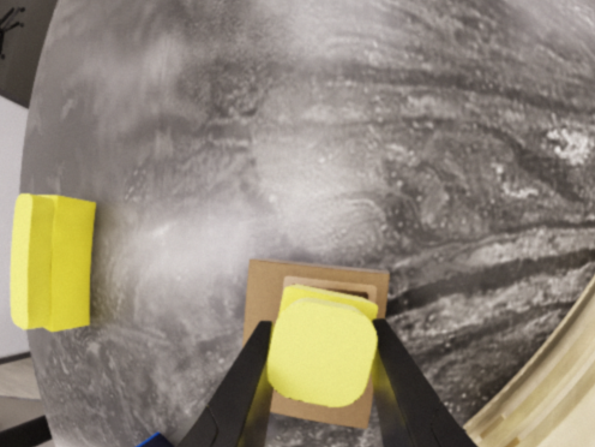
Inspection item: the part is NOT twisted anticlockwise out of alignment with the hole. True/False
True
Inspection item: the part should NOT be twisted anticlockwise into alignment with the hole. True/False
False
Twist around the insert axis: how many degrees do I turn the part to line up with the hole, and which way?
6°, counterclockwise
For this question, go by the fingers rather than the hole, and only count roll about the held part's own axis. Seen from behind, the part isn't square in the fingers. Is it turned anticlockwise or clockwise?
clockwise
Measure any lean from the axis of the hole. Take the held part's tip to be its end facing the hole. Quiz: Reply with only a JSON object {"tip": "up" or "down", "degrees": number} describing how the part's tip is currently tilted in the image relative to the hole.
{"tip": "down", "degrees": 4}
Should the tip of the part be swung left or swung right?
It should be swung right.
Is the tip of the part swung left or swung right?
It's swung left.
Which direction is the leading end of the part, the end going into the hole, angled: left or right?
left
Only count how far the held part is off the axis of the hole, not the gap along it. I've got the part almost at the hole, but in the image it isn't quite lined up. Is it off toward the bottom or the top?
top
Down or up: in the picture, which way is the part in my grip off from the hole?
up
